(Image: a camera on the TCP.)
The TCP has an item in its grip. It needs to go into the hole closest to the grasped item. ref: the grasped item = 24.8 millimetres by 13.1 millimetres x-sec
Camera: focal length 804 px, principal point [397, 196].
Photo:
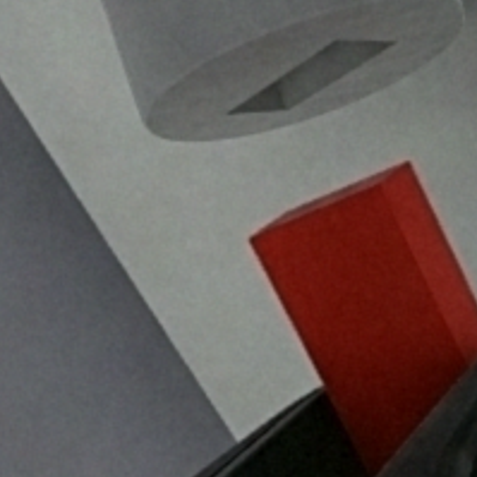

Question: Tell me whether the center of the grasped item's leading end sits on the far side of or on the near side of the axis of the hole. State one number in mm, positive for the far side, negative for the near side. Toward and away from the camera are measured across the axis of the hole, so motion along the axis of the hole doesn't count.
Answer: 0

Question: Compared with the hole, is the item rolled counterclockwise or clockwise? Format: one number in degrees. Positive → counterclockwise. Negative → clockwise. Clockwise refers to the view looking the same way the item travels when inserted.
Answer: -10

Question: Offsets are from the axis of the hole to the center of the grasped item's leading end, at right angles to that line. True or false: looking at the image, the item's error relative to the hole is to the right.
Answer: False

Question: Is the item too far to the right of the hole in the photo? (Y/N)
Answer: N

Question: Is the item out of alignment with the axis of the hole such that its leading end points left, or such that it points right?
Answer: Left

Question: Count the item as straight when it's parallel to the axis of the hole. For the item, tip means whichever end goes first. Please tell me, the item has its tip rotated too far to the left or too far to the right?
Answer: Too far to the left.

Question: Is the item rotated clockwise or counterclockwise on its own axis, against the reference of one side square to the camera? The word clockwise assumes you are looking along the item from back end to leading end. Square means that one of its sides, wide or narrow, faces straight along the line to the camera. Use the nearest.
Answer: Counterclockwise

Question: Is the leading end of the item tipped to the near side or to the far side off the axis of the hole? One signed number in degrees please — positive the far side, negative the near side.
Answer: -14
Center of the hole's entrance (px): [309, 78]
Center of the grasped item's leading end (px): [328, 198]
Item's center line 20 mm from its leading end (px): [384, 312]
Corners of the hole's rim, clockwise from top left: [223, 114], [336, 39], [398, 41], [288, 110]
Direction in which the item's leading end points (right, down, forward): [-0.43, -0.89, -0.14]
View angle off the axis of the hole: 74 degrees
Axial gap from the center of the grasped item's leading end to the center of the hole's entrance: 19 mm
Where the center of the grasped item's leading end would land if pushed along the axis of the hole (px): [287, 87]
